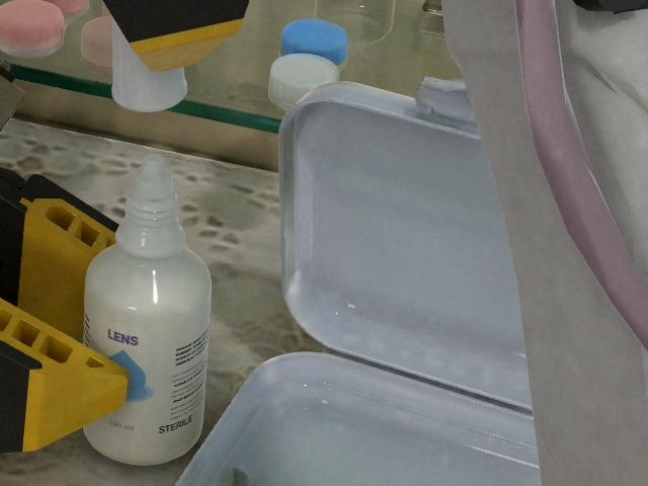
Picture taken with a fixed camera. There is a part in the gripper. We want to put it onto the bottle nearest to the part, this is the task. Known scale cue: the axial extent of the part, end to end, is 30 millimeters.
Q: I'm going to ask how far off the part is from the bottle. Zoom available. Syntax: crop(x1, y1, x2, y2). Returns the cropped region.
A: crop(40, 0, 230, 190)
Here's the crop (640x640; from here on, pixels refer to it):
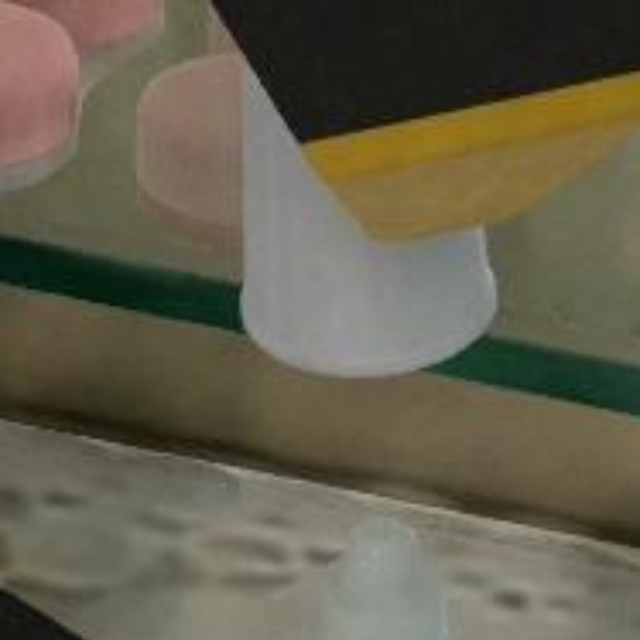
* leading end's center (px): (369, 308)
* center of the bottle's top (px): (383, 529)
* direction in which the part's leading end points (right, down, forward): [0.02, 0.79, 0.61]
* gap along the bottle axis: 27.6 mm
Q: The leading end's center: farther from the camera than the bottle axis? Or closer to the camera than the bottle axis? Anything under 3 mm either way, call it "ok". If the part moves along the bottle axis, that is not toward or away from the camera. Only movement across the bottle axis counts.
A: closer
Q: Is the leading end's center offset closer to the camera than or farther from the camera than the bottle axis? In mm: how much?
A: 3.7 mm closer
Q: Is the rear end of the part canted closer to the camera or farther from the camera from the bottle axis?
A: closer
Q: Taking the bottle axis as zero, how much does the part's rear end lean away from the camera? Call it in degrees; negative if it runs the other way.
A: -3
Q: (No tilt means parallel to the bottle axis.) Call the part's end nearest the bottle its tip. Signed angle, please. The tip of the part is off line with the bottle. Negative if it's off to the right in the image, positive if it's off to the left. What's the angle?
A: -5°
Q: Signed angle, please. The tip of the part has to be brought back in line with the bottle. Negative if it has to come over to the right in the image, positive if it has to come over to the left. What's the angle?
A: 5°
